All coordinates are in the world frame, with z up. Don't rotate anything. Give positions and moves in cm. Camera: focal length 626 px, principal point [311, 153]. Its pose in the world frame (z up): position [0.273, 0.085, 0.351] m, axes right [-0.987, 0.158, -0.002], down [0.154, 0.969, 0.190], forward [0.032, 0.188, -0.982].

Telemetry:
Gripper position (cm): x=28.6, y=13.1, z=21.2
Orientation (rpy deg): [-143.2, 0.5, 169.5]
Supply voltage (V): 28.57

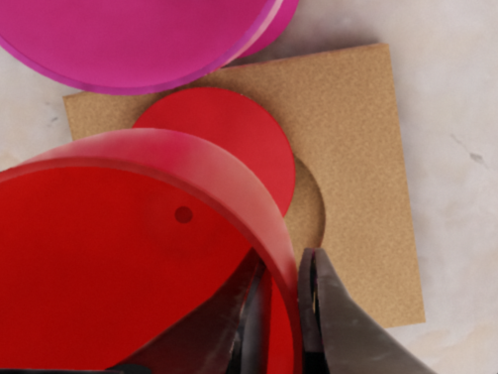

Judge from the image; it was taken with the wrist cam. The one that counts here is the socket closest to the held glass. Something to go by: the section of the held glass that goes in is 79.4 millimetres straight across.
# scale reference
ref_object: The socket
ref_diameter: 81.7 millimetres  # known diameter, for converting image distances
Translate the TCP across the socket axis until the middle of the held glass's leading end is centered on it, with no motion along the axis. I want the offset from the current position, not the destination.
x=-0.9, y=2.5, z=0.0
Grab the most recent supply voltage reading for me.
28.57 V
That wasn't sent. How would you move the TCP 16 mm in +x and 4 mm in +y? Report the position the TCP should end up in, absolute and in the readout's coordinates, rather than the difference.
x=30.2, y=13.5, z=21.2
